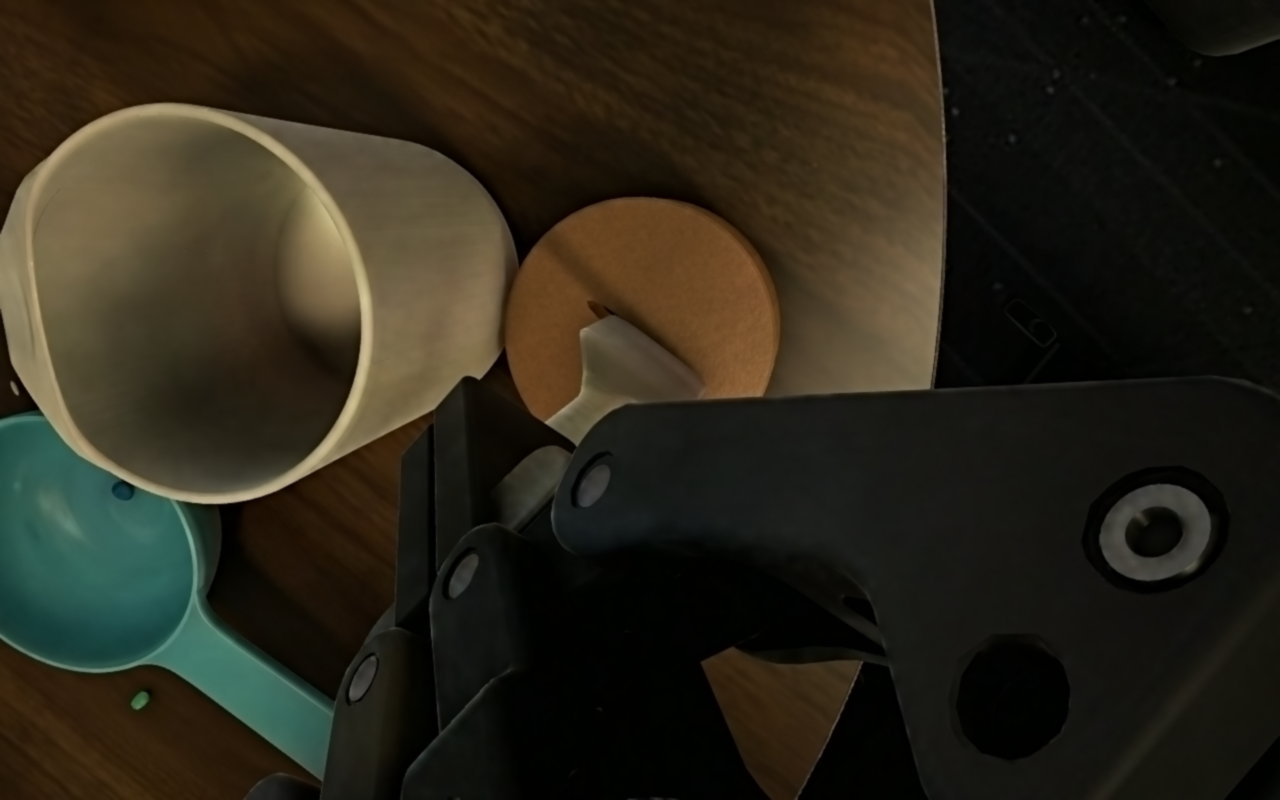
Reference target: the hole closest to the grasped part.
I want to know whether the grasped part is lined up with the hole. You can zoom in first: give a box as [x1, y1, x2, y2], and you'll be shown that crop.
[540, 250, 780, 490]
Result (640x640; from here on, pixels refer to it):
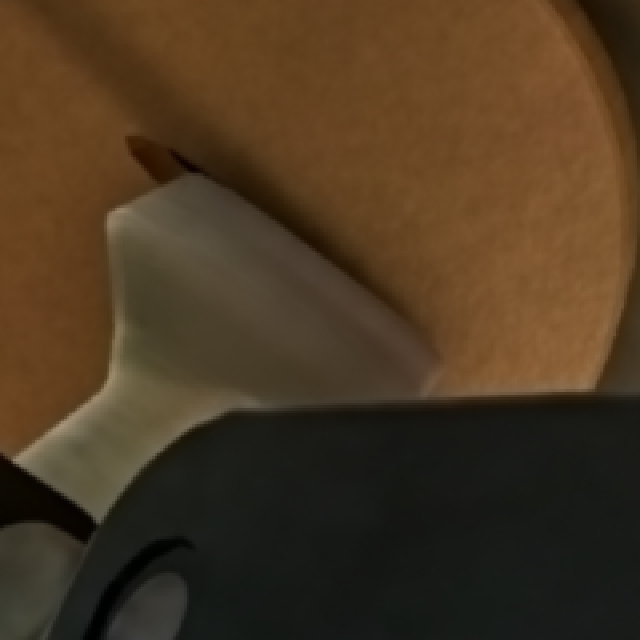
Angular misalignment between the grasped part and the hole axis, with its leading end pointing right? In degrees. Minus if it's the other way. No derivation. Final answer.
1
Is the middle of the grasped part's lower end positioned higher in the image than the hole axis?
no
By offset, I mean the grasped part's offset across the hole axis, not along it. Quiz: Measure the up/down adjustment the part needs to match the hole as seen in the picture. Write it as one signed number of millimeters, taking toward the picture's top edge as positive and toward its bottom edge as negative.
+3.0 mm
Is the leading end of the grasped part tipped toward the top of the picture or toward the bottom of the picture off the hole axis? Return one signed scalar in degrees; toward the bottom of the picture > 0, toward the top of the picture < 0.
-1
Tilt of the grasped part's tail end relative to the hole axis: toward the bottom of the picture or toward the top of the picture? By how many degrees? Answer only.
down, 1°
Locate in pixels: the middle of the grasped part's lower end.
[316, 270]
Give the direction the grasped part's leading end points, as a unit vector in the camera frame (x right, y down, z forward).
[0.19, -0.21, 0.96]
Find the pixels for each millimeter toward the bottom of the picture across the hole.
10.2
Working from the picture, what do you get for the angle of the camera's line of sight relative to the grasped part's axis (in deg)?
14°
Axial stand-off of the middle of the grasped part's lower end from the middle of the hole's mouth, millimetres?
Can't tell exactly from nearly end-on: probably 0 to 24 mm. A look from the side would help.
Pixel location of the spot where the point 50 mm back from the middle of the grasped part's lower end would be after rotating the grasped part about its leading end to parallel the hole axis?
[210, 362]
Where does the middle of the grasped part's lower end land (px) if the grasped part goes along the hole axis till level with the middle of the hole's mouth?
[319, 267]
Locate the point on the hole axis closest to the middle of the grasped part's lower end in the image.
[252, 238]
